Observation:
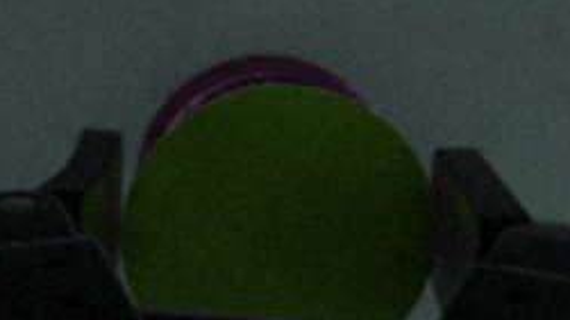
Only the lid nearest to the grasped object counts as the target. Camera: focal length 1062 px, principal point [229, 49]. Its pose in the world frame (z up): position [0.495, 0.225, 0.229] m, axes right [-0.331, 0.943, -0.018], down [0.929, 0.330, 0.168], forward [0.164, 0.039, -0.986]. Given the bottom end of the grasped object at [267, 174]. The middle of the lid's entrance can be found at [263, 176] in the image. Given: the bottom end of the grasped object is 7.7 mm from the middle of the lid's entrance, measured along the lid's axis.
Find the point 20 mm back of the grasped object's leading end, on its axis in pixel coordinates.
[267, 199]
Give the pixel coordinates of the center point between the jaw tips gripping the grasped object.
[277, 194]
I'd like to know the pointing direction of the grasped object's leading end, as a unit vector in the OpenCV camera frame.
[0.04, -0.10, 0.99]
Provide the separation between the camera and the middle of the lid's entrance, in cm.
21.4 cm
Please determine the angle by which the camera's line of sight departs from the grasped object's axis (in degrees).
12.7 deg
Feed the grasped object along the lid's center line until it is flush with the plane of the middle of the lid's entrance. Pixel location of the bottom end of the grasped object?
[267, 163]
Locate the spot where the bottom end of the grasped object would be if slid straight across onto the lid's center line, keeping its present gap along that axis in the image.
[263, 188]
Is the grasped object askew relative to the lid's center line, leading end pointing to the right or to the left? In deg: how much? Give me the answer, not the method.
right, 0.8 deg
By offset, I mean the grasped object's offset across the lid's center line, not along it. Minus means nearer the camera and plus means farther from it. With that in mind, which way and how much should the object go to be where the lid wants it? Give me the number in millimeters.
+2.7 mm
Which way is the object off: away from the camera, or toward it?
toward
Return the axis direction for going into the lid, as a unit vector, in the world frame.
[0.00, 0.00, -1.00]
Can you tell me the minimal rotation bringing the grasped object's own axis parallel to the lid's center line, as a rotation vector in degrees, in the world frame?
[-2, 3, 0]
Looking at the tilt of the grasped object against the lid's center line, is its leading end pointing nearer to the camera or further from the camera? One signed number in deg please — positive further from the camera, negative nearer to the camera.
+3.7
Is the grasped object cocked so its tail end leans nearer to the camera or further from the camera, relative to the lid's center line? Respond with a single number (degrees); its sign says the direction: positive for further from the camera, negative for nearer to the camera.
-3.7
